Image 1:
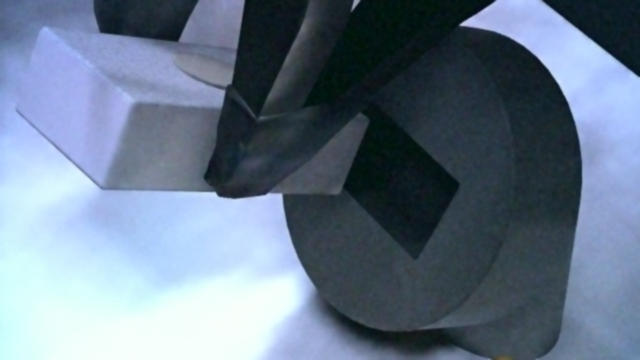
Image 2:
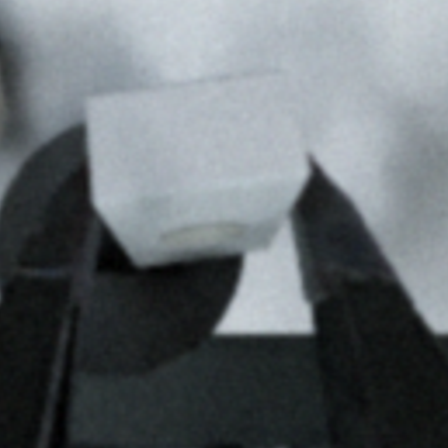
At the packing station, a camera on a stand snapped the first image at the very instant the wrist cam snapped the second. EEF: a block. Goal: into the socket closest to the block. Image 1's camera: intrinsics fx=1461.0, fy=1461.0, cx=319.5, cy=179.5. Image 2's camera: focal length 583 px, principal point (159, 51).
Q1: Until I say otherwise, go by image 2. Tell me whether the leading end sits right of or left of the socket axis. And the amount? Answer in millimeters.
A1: Right, 22.9 mm
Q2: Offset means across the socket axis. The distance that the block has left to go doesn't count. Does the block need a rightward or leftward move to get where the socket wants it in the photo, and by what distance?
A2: Leftward, 22.9 mm
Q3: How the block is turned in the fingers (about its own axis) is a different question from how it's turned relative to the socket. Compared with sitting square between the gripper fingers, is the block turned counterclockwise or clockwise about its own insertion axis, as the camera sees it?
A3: Counterclockwise
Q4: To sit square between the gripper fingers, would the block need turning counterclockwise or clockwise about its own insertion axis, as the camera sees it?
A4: Clockwise
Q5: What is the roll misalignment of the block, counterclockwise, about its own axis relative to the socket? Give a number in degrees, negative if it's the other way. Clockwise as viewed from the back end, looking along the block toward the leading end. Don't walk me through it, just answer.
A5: 7
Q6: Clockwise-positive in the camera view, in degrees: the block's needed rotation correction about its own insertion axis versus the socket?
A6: 7°
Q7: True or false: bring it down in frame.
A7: True
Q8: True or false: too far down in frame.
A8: False
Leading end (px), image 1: (308, 122)
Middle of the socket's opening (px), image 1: (388, 174)
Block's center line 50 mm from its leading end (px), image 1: (144, 111)
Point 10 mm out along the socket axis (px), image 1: (358, 173)
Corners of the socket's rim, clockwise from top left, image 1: (361, 90), (460, 184), (415, 262), (321, 165)
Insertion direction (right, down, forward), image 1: [0.70, 0.02, 0.71]
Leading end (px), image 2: (197, 221)
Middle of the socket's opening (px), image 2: (117, 232)
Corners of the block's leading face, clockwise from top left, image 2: (128, 194), (255, 176), (270, 249), (135, 268)
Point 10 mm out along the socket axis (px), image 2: (112, 224)
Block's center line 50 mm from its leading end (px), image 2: (194, 166)
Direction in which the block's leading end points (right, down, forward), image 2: [0.07, 0.48, 0.88]
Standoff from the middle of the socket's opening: 7.1 mm
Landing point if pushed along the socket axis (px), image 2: (197, 226)
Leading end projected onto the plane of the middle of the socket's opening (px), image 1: (329, 124)
